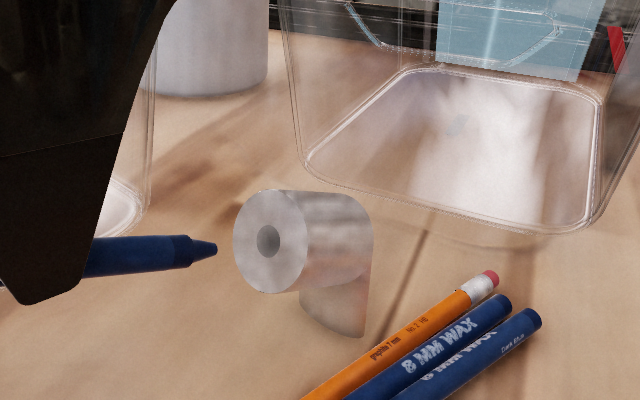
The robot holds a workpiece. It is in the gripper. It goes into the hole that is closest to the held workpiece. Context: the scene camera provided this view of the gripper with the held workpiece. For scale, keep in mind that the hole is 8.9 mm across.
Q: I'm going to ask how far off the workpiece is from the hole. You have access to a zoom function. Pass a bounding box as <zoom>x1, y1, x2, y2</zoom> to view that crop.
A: <zoom>80, 140, 280, 340</zoom>
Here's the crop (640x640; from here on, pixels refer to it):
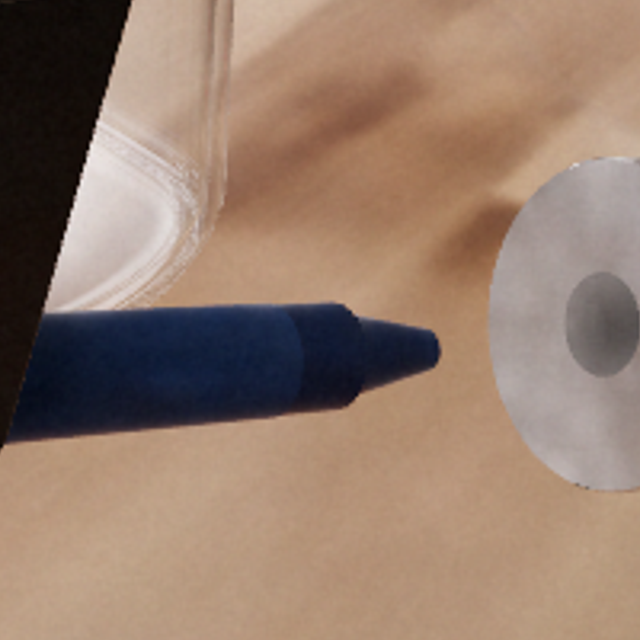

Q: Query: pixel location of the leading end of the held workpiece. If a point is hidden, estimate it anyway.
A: (430, 349)

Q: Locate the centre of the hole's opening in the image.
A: (602, 324)

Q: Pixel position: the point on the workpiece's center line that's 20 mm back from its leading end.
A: (206, 365)

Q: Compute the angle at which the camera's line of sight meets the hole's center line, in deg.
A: 44

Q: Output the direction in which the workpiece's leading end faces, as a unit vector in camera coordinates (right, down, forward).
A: [0.63, 0.01, 0.78]

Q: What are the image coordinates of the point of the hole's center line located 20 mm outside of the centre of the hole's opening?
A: (422, 332)

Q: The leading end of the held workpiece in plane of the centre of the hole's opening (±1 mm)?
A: No

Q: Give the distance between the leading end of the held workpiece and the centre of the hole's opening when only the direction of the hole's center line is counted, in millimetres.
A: 18.4

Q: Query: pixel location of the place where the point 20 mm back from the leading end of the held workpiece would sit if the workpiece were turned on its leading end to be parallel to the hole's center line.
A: (209, 361)

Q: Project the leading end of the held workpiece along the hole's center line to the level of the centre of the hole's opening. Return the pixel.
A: (595, 341)

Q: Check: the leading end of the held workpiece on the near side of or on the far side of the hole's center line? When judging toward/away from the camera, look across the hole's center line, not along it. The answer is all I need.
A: Far side

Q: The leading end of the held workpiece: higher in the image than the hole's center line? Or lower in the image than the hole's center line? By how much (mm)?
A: 1.4 mm lower

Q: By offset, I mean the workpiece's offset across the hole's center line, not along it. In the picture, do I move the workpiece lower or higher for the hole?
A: Move it higher in the picture.

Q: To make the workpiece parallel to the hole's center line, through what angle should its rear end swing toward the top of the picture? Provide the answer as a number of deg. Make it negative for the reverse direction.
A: 1
